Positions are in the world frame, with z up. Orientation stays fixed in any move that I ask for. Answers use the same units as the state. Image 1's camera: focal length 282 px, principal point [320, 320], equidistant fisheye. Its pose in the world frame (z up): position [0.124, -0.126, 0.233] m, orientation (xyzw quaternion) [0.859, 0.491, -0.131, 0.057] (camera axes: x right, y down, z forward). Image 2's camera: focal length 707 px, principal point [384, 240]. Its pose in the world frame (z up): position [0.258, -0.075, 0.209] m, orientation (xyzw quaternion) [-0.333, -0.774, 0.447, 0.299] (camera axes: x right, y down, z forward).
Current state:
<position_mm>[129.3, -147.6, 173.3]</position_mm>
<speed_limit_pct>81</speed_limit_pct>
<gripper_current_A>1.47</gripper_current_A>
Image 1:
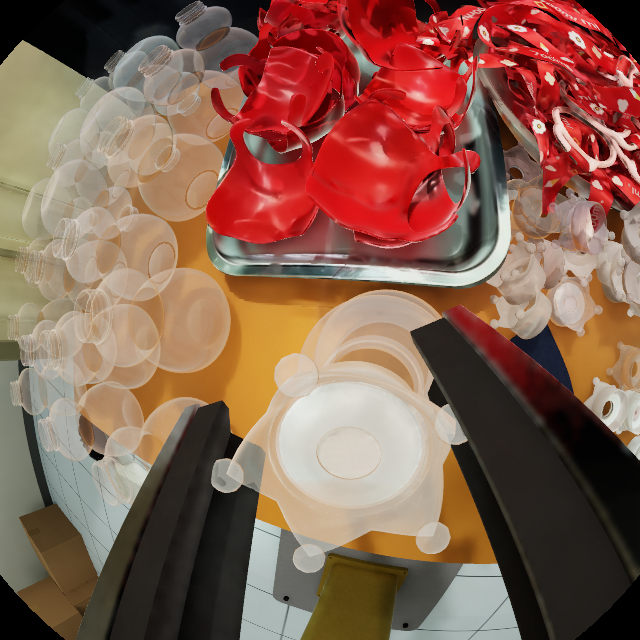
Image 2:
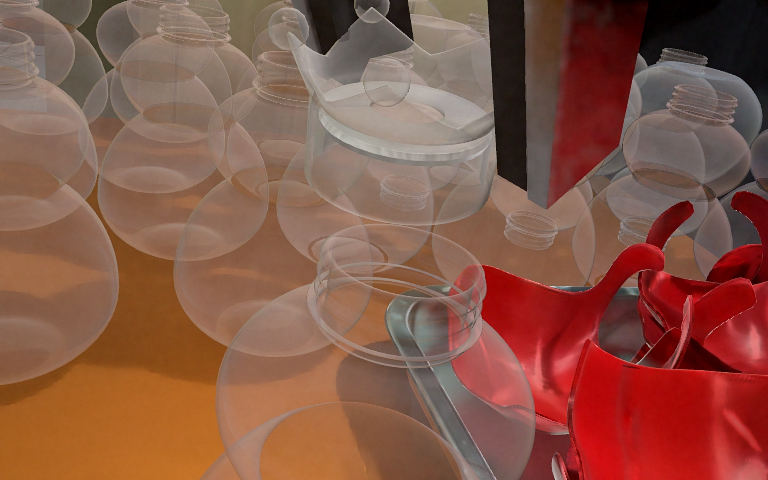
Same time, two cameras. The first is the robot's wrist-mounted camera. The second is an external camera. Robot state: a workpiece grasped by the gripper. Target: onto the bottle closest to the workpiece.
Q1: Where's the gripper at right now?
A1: [129.3, -147.6, 173.3]
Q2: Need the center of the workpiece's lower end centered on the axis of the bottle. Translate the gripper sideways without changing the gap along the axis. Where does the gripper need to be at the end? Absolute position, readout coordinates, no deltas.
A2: [125.9, -144.3, 173.3]
